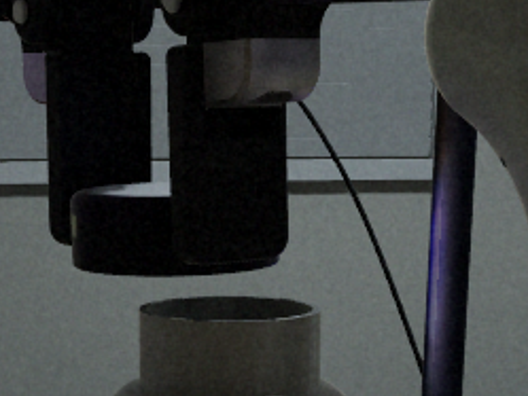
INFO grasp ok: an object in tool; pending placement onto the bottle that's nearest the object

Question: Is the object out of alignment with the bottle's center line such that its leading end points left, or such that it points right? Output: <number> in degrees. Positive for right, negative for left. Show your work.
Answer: Leading end at (176, 263)
10 mm back along its center line: (175, 211)
If it were straight, that would be at (176, 211)
The difference has a component of 1.0 px left
At about 5.19 px/mm, that's 1.0 / 5.19 = 0.2 mm
Its upper end leans asin(0.2 / 10) = 1° that way, so its leading end points right
=> +1
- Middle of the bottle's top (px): (229, 308)
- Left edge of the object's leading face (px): (73, 265)
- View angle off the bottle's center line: 82°
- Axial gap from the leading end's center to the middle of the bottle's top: 7.0 mm
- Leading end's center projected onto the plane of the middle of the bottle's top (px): (176, 299)
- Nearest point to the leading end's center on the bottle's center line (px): (230, 271)
